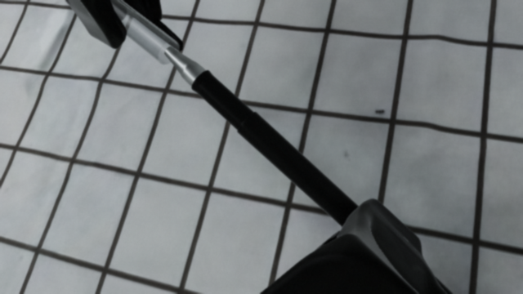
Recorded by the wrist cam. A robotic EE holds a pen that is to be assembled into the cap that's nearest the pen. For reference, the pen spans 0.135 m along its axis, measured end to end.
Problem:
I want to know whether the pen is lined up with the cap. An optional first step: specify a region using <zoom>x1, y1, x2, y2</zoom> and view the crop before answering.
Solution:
<zoom>110, 0, 250, 140</zoom>
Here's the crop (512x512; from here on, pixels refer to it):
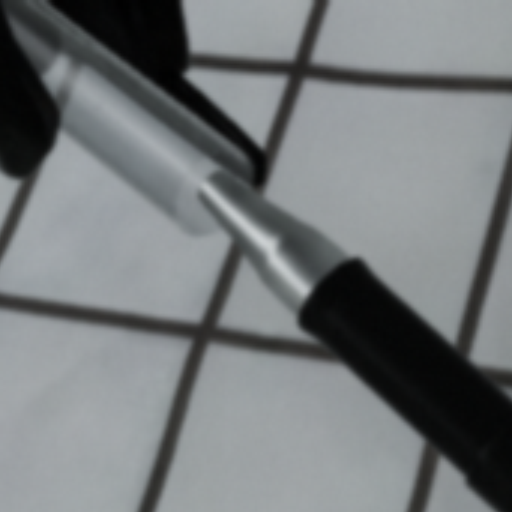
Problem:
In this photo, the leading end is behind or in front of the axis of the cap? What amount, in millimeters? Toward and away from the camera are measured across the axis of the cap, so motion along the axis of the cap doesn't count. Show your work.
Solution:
Leading end at (209, 183), cap at (214, 193)
Gap along the axis ≈ 4.0 mm
Pushed straight in, it lands at (182, 162)
Its miss has a component of 44.5 px toward the viewer
Scale that way ≈ 7.28 px/mm
Offset = 44.5 / 7.28 = 6.1 mm
Answer: 6.1 mm in front
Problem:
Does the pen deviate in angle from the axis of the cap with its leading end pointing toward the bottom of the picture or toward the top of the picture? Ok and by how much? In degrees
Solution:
4° up
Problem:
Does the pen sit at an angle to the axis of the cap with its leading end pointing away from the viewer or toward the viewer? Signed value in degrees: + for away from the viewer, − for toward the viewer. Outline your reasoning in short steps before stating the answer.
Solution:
If it were straight, the pen would be seen about 49° from end-on
It's seen about 67° from end-on
Its back end leans 67 - 49 = 18° away from the viewer, so its leading end points toward the viewer
Answer: -18
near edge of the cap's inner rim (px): (189, 173)
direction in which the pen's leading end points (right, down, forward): [-0.74, -0.67, 0.06]
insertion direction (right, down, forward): [-0.72, -0.59, 0.37]
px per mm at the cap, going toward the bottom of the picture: 10.2
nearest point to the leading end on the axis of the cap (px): (240, 213)
